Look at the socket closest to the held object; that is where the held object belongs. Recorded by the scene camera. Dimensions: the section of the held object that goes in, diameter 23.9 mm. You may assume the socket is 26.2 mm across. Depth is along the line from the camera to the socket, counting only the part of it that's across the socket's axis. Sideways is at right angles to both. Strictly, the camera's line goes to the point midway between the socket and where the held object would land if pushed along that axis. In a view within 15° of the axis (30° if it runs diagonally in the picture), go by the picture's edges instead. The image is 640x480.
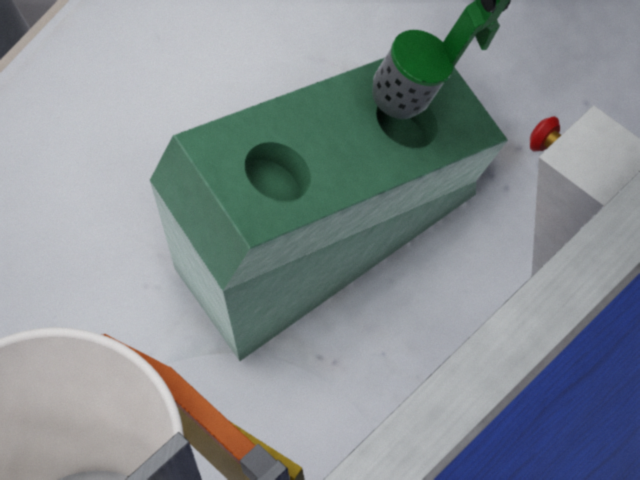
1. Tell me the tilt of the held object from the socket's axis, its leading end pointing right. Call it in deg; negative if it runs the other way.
1
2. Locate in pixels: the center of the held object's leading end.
[396, 98]
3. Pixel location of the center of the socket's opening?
[407, 120]
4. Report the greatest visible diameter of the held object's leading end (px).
54 px
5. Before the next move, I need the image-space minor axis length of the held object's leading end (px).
39 px
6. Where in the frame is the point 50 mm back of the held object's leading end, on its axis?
[447, 18]
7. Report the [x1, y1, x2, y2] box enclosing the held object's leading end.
[370, 76, 421, 120]
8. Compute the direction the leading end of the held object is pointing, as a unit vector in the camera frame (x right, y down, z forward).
[-0.34, 0.52, 0.78]
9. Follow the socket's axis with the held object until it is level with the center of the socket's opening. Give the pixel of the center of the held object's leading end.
[385, 113]
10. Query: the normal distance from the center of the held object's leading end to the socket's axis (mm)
9.2 mm
